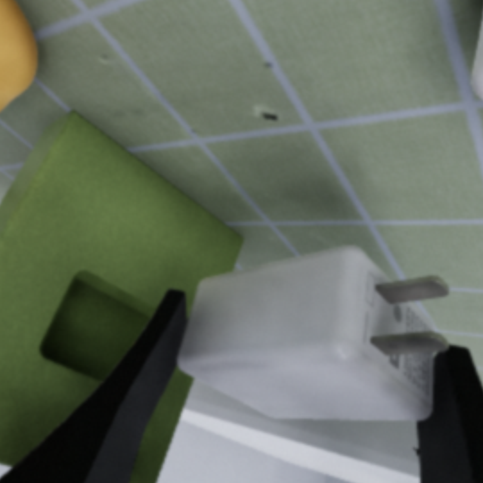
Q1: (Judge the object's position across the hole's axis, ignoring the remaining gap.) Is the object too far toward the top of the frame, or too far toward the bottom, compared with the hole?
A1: Too far toward the bottom
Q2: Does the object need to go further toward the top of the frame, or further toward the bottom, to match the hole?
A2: Further toward the top
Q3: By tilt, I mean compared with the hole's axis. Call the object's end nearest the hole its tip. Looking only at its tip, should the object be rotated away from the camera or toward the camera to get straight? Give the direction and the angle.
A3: Away from the camera, 5°
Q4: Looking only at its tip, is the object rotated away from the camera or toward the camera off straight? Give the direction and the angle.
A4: Toward the camera, 5°
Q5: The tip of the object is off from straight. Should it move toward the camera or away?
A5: away
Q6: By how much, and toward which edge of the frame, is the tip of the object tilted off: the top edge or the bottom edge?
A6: 7° toward the bottom edge
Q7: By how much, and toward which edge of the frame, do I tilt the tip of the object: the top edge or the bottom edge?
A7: 7° toward the top edge
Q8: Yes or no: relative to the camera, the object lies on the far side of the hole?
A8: Yes
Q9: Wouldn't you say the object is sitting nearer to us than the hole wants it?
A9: No
